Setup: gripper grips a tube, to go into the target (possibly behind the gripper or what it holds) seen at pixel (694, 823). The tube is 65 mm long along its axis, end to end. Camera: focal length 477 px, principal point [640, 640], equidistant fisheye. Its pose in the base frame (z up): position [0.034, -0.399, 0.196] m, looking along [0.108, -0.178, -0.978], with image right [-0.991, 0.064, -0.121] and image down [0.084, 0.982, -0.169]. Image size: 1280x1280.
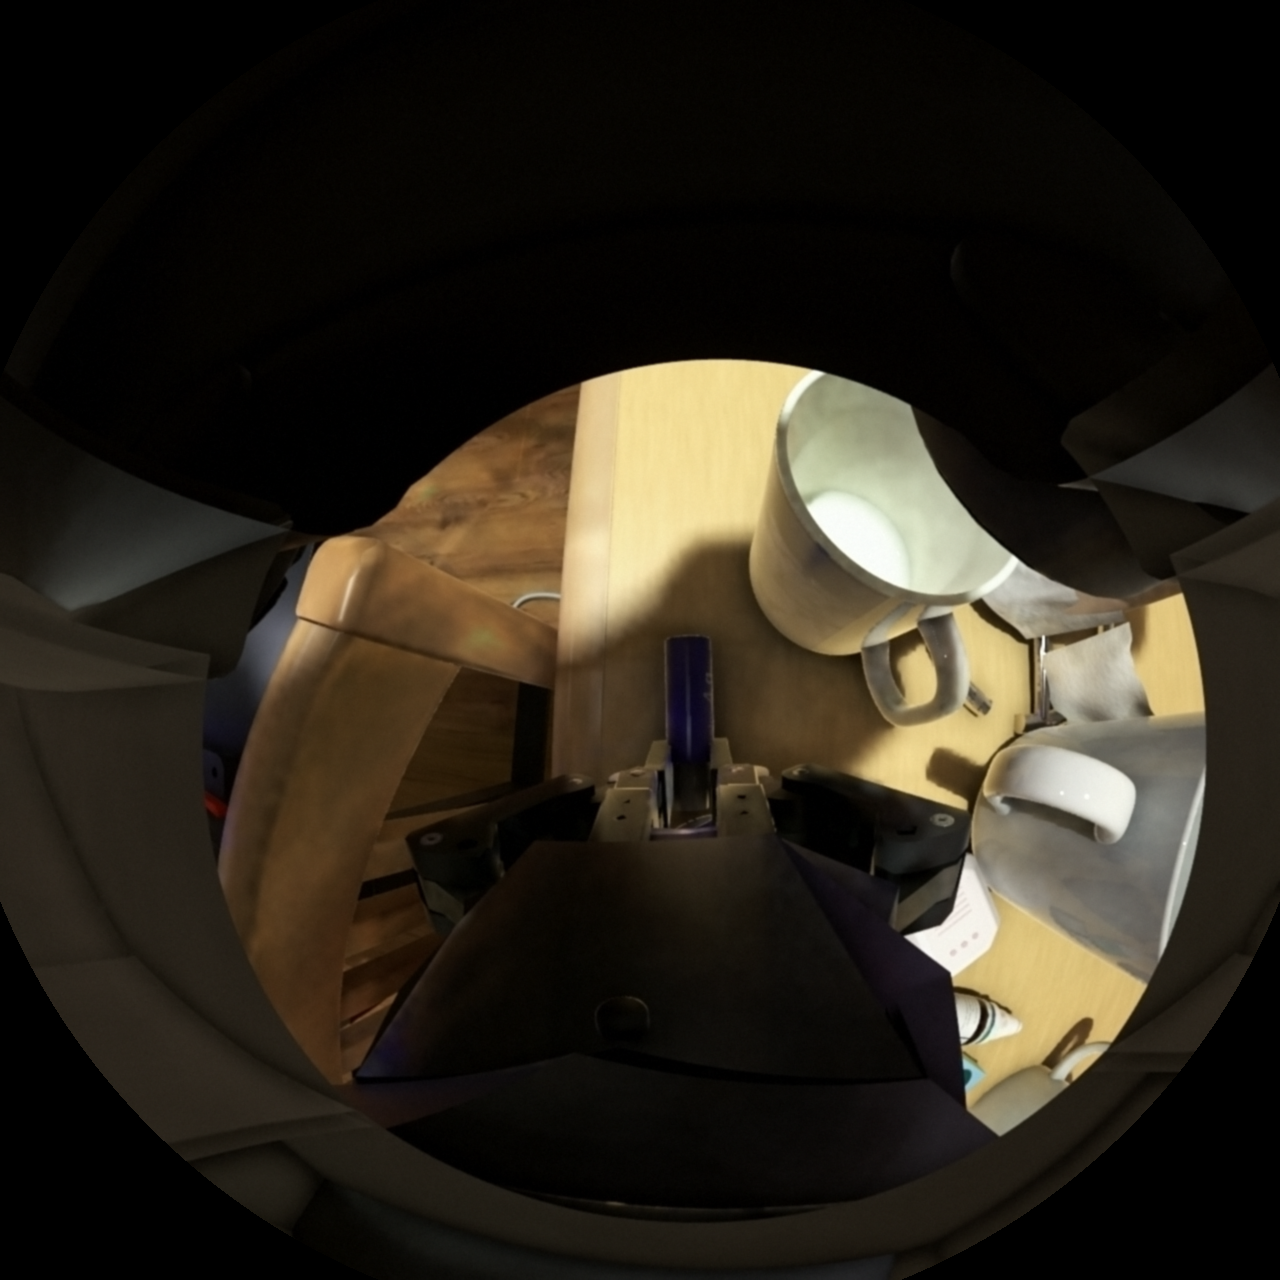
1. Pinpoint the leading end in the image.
[691, 808]
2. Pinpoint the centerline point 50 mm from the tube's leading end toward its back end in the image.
[689, 677]
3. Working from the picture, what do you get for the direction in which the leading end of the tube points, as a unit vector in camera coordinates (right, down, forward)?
[0.01, 0.98, -0.19]
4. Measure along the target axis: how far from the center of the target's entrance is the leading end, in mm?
7.3 mm
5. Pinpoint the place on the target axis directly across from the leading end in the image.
[687, 807]
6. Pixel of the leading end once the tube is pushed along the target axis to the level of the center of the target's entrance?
[698, 825]
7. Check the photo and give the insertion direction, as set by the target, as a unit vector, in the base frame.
[-0.30, 0.95, 0.00]
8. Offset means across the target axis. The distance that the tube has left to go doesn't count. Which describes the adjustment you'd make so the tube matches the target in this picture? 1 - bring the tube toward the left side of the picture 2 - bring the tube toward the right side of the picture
1
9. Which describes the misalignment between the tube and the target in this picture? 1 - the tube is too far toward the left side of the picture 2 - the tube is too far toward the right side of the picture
2
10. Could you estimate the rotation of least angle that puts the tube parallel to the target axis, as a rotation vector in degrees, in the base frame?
[-1, 0, 21]
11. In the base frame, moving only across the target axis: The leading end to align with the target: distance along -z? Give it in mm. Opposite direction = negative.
5.7
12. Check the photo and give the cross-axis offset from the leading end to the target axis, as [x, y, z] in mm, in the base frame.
[1.6, 0.5, -5.7]
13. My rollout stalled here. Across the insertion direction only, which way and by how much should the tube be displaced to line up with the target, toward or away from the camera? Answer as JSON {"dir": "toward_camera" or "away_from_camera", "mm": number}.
{"dir": "away_from_camera", "mm": 5.8}
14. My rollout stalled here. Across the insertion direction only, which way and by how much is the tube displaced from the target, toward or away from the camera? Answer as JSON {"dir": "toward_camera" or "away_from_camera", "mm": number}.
{"dir": "toward_camera", "mm": 5.8}
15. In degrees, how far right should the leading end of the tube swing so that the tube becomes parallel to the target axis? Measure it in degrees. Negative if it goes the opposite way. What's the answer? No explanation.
21
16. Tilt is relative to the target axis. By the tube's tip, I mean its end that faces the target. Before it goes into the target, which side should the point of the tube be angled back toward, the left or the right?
It should be angled back toward the right.
